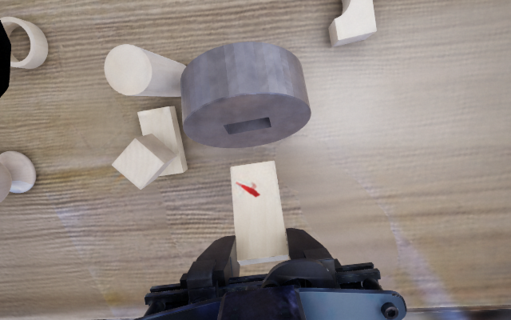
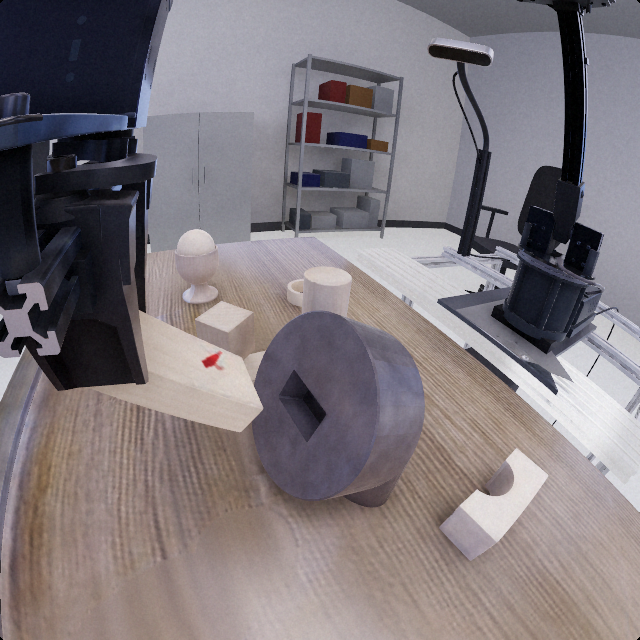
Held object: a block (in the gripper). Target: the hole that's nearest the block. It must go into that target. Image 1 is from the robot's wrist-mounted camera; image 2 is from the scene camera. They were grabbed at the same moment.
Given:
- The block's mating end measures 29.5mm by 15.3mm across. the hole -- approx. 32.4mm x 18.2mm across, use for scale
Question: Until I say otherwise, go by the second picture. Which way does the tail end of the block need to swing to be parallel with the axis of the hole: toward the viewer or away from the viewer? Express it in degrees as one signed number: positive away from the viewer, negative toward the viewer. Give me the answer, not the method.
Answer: 9
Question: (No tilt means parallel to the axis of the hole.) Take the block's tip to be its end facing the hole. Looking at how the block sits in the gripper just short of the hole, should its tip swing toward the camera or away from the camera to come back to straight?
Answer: Its tip should swing 9° toward the camera.
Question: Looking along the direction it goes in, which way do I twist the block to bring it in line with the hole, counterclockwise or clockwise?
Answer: Twist it 5° counterclockwise.
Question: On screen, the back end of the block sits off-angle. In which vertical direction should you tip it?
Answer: Down
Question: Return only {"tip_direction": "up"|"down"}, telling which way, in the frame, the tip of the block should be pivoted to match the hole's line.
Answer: {"tip_direction": "up"}
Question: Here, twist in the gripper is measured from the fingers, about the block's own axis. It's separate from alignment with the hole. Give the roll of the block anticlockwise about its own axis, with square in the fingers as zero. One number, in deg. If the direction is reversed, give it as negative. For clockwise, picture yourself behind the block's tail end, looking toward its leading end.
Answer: 1
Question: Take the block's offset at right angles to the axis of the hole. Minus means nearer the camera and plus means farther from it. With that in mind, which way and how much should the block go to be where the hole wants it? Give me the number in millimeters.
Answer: +2 mm
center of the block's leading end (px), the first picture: (253, 168)
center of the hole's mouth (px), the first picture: (247, 126)
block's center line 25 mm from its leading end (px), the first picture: (257, 203)
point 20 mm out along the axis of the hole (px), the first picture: (251, 152)
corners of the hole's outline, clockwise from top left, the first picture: (222, 125), (268, 117), (271, 127), (229, 134)
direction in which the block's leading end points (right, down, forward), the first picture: [-0.11, -0.87, 0.49]
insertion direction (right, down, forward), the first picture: [-0.12, -0.95, 0.29]
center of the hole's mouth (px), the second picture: (300, 404)
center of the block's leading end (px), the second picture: (241, 393)
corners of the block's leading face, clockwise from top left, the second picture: (242, 356), (264, 409), (241, 433), (222, 380)
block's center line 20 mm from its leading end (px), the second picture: (200, 379)
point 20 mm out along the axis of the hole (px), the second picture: (264, 401)
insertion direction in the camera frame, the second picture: [0.73, 0.23, 0.64]
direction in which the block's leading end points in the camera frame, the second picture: [0.60, 0.39, 0.69]
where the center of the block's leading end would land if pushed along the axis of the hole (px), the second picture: (303, 399)
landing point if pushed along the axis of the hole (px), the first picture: (247, 124)
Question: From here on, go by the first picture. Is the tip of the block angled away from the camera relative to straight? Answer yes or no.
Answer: yes
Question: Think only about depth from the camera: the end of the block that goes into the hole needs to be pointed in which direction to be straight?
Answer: Toward the camera
